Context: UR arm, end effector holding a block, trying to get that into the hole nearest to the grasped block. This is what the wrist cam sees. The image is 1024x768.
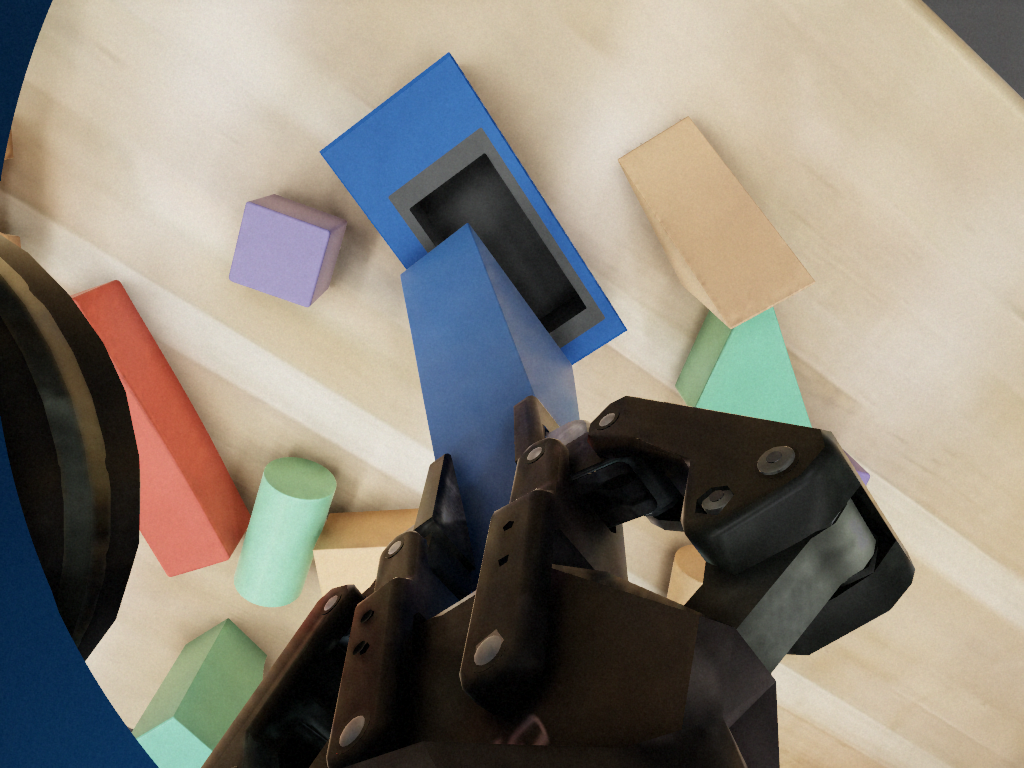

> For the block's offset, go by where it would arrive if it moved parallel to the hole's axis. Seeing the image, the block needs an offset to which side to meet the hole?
The right
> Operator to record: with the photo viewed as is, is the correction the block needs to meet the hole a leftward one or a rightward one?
Rightward
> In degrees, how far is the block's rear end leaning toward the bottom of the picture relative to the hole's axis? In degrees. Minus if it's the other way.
-2
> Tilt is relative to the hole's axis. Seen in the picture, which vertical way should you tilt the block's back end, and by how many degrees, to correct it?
Down, 2°
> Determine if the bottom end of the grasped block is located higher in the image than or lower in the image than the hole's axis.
Lower
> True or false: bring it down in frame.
False
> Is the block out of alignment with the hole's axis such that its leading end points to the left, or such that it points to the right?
Right
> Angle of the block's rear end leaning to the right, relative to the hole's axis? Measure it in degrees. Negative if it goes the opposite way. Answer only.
-3
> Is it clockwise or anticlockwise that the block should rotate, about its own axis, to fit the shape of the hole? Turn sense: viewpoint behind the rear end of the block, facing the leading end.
Clockwise
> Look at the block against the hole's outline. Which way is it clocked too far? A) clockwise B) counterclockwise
B
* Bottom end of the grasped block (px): (487,320)
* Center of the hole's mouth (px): (500,260)
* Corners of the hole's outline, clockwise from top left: (408,208), (485,152), (587,308), (514,356)
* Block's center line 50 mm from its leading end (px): (478,353)
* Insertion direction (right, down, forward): [-0.01, -0.36, 0.93]
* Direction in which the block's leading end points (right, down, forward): [0.03, -0.32, 0.95]
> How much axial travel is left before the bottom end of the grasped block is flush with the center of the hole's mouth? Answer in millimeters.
Unclear when looking along the axis: probably 0 to 13 mm. A look from the side would settle it.
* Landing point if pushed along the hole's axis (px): (488,316)
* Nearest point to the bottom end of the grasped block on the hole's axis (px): (500,263)
